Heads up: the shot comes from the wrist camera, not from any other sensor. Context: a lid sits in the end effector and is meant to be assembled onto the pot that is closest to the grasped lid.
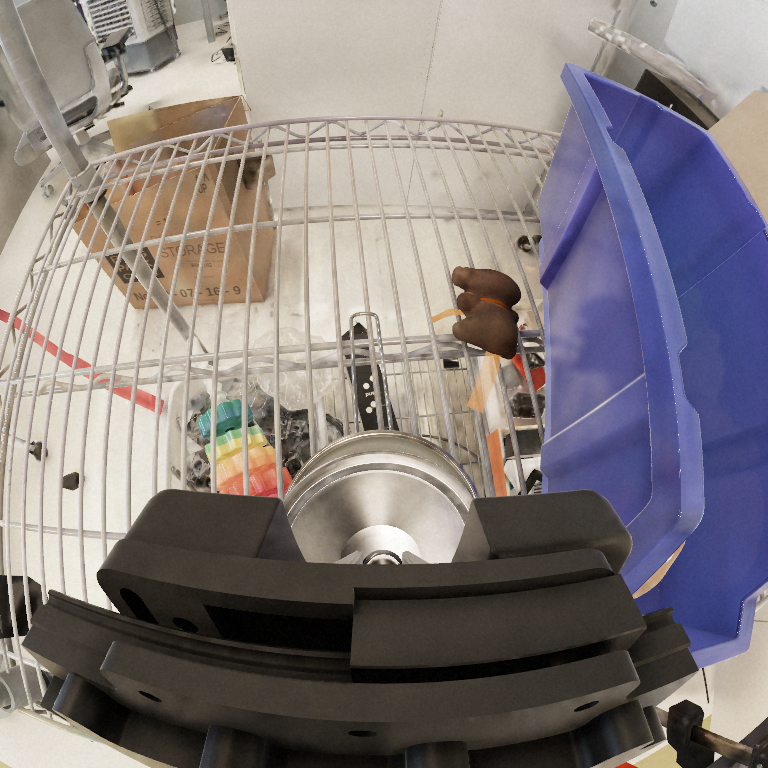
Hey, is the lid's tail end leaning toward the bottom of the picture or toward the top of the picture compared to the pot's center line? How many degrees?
Down, 13°
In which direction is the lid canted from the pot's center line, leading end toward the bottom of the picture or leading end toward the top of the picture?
Up
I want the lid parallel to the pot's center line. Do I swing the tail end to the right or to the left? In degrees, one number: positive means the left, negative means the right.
3
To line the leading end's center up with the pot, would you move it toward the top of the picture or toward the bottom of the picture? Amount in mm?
Up, 13.3 mm
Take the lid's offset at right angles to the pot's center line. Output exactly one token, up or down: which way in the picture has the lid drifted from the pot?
down
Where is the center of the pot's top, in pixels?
(384, 531)
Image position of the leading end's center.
(379, 561)
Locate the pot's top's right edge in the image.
(486, 527)
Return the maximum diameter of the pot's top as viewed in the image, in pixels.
209 px
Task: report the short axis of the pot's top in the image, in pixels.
202 px
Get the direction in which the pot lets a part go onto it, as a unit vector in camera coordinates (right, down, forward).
[-0.07, 0.36, 0.93]
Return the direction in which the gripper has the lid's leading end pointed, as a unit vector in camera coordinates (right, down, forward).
[-0.12, 0.13, 0.98]
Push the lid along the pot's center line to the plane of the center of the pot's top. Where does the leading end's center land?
(378, 559)
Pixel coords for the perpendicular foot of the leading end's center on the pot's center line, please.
(385, 531)
